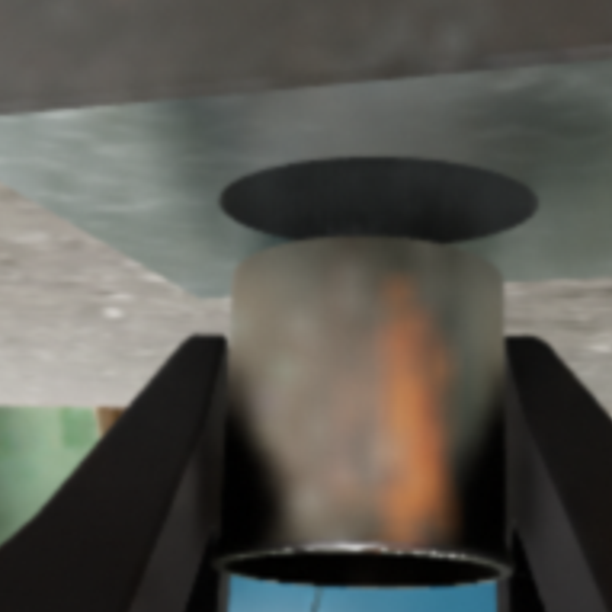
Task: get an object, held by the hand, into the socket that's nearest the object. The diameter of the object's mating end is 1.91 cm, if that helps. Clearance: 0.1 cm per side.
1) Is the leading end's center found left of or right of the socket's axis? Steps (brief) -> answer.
Leading end at [368, 280], socket at [378, 206]
Gap along the axis ≈ 3.3 mm
Pushed straight in, it lands at [368, 235]
Its miss has a component of 9.3 px left
Scale that way ≈ 14.57 px/mm
Offset = 9.3 / 14.57 = 0.6 mm
=> left
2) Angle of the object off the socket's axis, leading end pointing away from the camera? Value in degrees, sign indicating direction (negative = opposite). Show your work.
If it were straight, the object would be seen about 76° from end-on
It's seen about 72° from end-on
Its tail end leans 76 - 72 = 4° towards the camera, so its leading end points away from the camera
=> 4
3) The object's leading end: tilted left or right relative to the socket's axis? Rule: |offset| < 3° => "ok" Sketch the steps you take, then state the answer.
Leading end at [368, 280]
20 mm back along its center line: [362, 565]
If it were straight, that would be at [364, 567]
The difference has a component of 2.1 px left
At about 14.84 px/mm, that's 2.1 / 14.84 = 0.1 mm
Its tail end leans asin(0.1 / 20) = 0° that way
=> ok
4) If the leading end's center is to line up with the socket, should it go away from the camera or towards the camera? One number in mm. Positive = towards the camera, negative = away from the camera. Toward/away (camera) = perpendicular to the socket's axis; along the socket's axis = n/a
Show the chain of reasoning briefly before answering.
Leading end at [368, 280], socket at [378, 206]
Gap along the axis ≈ 3.3 mm
Pushed straight in, it lands at [368, 235]
Its miss has a component of 28.3 px away from the camera
Scale that way ≈ 3.98 px/mm
Offset = 28.3 / 3.98 = 7.1 mm
=> 7.1
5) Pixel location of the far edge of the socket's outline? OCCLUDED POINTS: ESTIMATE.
[377, 247]
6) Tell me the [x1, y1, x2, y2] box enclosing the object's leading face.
[232, 234, 504, 319]
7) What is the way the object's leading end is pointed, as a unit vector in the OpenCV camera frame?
[0.03, -0.96, 0.27]
